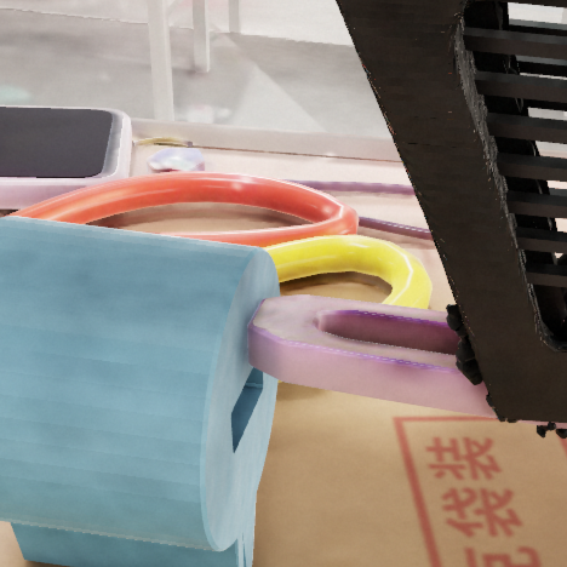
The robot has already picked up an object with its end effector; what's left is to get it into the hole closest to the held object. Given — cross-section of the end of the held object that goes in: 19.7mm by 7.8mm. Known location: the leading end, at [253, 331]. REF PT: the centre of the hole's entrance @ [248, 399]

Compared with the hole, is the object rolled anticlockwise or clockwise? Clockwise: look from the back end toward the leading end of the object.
clockwise
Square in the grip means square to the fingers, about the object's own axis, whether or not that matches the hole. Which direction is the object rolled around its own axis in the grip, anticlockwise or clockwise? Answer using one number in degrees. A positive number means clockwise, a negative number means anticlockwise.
+2
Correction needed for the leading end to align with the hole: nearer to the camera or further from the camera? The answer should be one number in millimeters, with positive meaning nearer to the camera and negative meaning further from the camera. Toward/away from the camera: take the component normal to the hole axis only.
-4.2
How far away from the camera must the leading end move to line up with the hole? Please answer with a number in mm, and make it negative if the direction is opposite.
+4.2
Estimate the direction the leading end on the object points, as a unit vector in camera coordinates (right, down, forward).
[-0.99, -0.14, 0.02]
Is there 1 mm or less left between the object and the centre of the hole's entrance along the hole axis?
yes
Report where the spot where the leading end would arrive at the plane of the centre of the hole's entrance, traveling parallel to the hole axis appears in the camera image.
[251, 330]
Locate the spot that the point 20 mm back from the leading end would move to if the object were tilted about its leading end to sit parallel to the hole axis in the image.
[381, 347]
